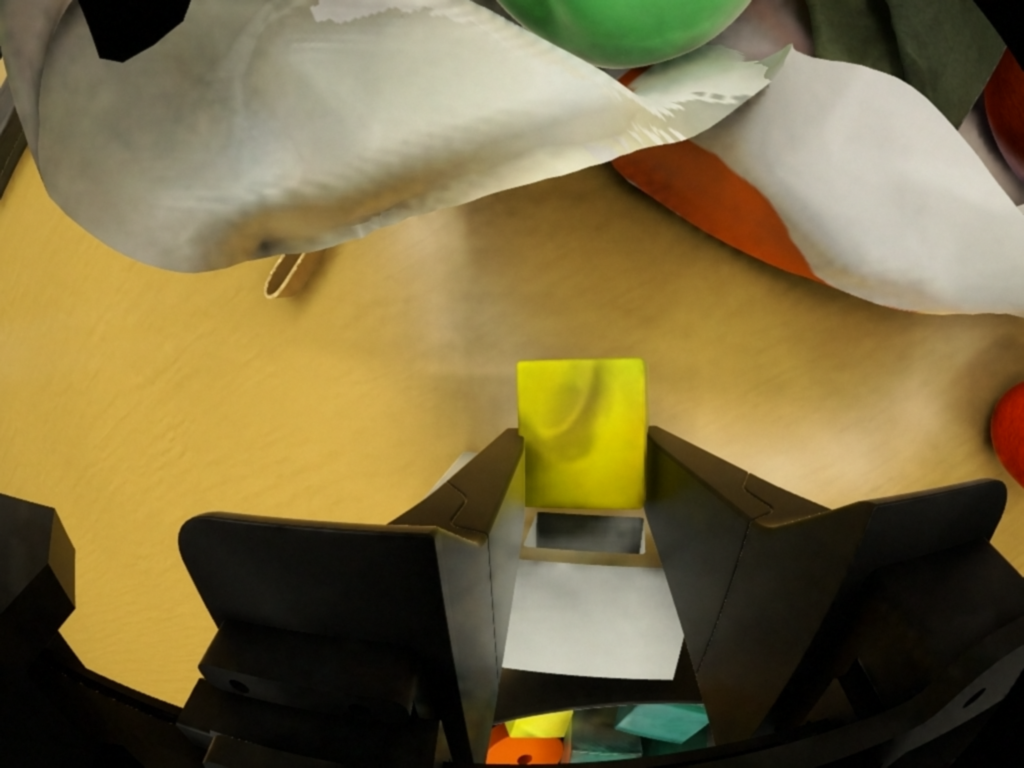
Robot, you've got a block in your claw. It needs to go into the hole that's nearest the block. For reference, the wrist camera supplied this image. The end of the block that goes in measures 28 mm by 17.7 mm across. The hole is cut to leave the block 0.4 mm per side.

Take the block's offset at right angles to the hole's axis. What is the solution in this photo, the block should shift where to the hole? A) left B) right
B
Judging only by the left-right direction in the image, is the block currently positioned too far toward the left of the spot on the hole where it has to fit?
Yes
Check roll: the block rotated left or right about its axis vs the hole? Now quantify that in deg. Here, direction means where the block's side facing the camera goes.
6° left
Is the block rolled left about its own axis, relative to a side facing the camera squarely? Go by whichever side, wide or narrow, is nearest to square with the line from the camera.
Yes
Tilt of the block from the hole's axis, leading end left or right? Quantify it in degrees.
3° right
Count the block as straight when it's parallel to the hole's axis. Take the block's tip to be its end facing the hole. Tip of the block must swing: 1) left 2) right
1
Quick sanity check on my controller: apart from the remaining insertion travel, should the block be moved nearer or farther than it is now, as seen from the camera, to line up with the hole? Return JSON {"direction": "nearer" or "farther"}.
{"direction": "farther"}
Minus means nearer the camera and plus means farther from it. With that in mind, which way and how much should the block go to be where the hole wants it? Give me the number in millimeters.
+4.0 mm
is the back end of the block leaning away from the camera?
yes
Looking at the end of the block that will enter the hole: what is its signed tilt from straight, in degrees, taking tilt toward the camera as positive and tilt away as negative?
11°
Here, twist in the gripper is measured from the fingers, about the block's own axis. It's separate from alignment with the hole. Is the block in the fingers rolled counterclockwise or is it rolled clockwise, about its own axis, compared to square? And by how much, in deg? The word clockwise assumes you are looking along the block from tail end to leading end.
16° clockwise
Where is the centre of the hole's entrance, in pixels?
(587, 531)
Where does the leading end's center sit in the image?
(586, 501)
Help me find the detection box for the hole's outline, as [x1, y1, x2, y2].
[523, 511, 647, 554]
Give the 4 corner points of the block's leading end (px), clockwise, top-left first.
(517, 508), (537, 491), (648, 494), (645, 513)
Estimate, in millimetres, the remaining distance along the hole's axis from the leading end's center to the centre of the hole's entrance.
10.2 mm
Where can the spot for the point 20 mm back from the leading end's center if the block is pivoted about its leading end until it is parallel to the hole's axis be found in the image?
(590, 418)
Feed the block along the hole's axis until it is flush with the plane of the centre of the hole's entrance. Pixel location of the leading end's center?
(584, 539)
